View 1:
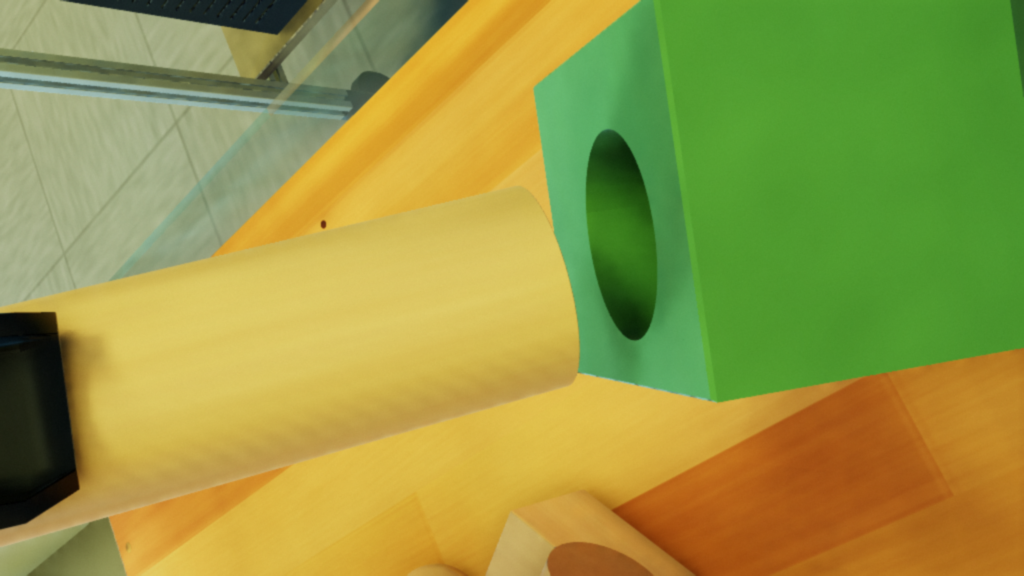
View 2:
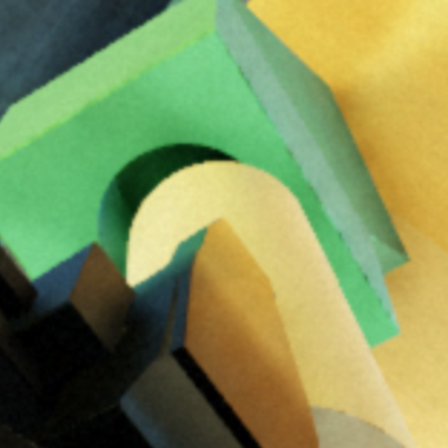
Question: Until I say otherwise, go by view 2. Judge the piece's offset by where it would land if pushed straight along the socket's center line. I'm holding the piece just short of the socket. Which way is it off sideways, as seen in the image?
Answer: Right.

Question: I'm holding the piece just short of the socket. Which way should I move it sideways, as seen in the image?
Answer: Left.

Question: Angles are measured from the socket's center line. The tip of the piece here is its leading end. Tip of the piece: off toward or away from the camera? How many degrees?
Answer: Away, 5°

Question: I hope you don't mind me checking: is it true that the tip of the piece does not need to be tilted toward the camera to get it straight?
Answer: No

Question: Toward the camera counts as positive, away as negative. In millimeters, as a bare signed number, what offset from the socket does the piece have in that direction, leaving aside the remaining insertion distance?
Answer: 1.2

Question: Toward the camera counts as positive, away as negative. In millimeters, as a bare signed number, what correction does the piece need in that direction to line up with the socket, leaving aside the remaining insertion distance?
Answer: -1.2

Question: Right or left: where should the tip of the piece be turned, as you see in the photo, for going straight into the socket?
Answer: right

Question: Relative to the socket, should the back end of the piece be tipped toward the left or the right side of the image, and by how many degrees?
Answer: Toward the left side, 4 degrees

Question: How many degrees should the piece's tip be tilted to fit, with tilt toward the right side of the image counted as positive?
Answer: 4°
